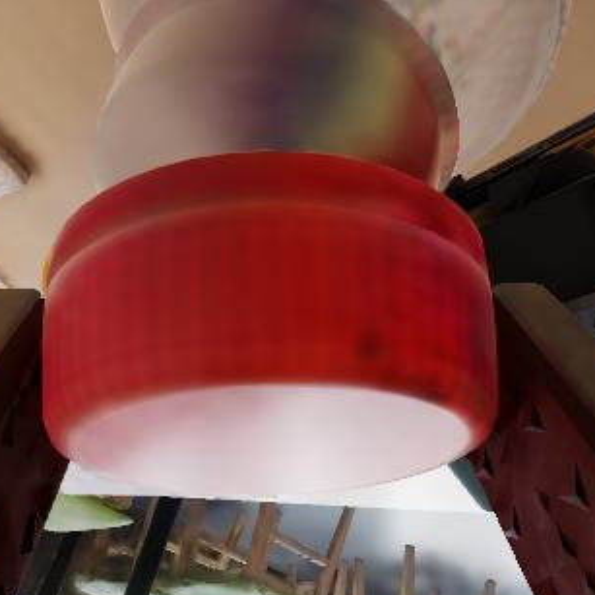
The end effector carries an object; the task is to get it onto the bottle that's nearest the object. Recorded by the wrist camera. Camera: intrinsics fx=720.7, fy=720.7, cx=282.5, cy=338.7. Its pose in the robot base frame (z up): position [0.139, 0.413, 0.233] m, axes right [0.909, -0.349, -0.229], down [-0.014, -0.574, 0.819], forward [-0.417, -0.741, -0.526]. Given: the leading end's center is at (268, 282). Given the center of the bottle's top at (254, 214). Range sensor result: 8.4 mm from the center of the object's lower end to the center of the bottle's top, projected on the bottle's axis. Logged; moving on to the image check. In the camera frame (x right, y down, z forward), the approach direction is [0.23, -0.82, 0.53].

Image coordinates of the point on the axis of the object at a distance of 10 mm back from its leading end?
(271, 377)
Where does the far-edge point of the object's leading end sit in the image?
(234, 361)
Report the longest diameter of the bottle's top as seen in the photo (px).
347
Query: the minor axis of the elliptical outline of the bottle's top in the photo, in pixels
230
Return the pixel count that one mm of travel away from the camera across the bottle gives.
6.2
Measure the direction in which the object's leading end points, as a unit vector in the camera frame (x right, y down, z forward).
[-0.03, -0.91, 0.41]
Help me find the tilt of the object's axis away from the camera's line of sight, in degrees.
61
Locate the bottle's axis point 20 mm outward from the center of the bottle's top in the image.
(198, 374)
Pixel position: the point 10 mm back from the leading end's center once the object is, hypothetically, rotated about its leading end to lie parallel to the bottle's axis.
(242, 367)
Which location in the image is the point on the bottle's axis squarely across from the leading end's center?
(232, 276)
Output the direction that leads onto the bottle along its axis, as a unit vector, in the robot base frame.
[0.00, 0.00, -1.00]
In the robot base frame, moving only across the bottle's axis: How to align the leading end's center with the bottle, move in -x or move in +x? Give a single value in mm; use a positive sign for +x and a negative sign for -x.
-3.4
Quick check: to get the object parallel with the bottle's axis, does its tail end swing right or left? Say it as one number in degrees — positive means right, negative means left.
-16
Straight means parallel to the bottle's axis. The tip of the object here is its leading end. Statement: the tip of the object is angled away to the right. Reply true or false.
false
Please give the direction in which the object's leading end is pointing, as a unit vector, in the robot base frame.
[-0.18, 0.23, -0.96]
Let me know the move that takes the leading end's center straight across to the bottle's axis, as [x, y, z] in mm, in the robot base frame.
[-3.4, 1.3, 0.0]
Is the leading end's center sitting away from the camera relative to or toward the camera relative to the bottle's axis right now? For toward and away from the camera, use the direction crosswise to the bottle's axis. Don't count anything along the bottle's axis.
toward
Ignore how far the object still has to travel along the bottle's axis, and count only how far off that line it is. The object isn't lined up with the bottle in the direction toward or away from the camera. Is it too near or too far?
Too near
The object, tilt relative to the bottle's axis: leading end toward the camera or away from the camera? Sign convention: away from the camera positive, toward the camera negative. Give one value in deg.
-5
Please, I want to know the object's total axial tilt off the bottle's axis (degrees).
17
